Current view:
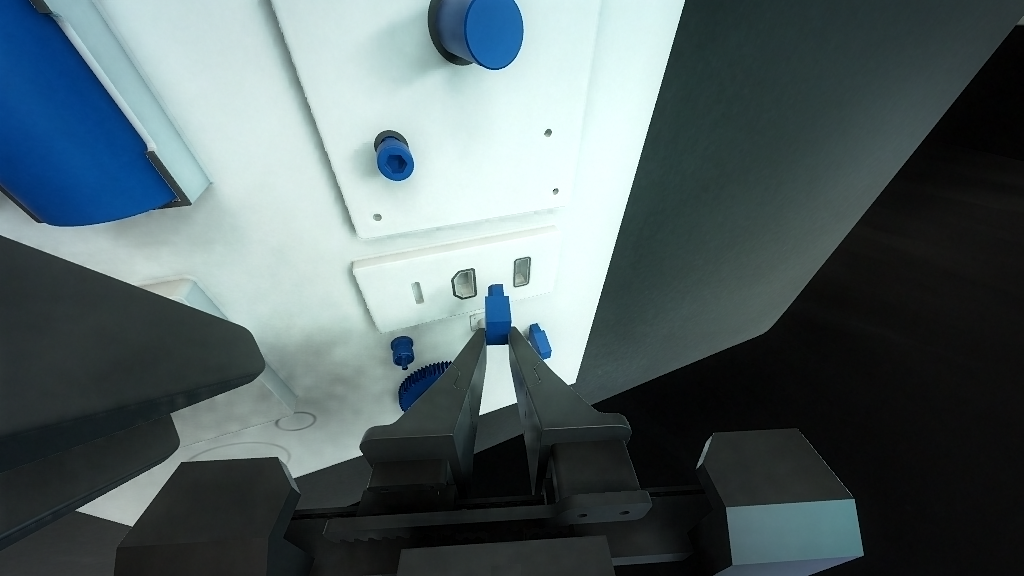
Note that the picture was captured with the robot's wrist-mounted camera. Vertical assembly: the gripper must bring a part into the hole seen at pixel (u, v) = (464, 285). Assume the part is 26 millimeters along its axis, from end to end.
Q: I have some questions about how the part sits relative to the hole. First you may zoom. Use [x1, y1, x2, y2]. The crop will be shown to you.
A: [420, 200, 550, 330]
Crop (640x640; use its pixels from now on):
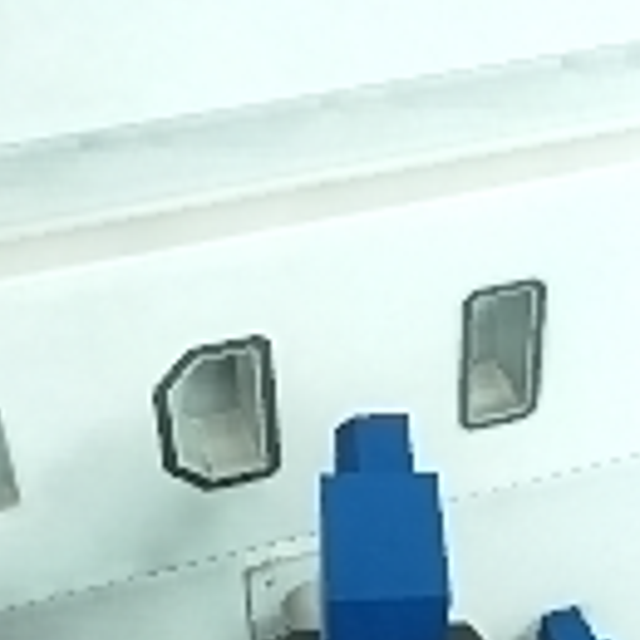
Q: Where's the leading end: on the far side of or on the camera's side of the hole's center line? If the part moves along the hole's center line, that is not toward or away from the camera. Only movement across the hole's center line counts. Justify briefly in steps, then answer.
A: Leading end at (369, 464), hole at (218, 419)
Gap along the axis ≈ 19.0 mm
Pushed straight in, it lands at (321, 363)
Its miss has a component of 12.0 px towards the camera
Scale that way ≈ 6.19 px/mm
Offset = 12.0 / 6.19 = 1.9 mm
So: Camera's side
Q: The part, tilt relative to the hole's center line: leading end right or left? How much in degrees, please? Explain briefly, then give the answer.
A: Leading end at (369, 464)
20 mm back along its center line: (380, 609)
If it were straight, that would be at (428, 588)
The difference has a component of 51.6 px left
At about 9.66 px/mm, that's 51.6 / 9.66 = 5.3 mm
Its rear end leans asin(5.3 / 20) = 15° that way, so its leading end points right
So: Right, 15 degrees
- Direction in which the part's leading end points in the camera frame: [-0.10, -0.74, 0.66]
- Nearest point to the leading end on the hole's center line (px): (258, 524)
